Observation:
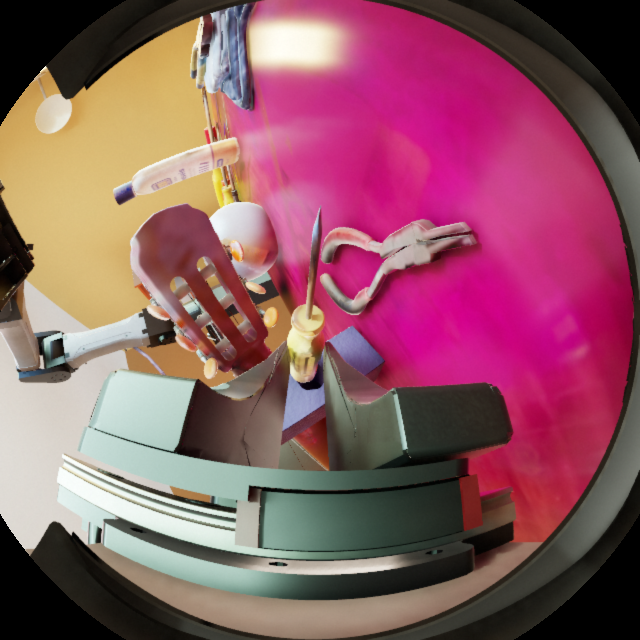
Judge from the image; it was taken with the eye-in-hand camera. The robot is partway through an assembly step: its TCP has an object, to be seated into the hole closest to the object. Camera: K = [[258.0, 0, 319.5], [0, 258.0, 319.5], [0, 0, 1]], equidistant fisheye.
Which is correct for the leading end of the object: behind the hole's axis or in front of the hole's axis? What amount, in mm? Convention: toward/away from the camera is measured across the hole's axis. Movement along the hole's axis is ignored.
3.4 mm behind
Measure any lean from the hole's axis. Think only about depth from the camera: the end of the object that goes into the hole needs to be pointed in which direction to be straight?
Toward the camera
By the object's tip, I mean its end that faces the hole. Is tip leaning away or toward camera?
away
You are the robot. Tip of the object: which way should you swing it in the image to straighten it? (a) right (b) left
a
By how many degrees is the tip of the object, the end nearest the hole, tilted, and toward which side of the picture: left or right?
5° to the left
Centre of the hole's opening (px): (310, 376)
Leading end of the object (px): (303, 371)
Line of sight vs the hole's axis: 23°
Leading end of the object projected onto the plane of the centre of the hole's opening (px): (303, 372)
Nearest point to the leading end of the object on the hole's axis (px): (310, 375)
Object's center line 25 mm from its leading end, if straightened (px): (301, 354)
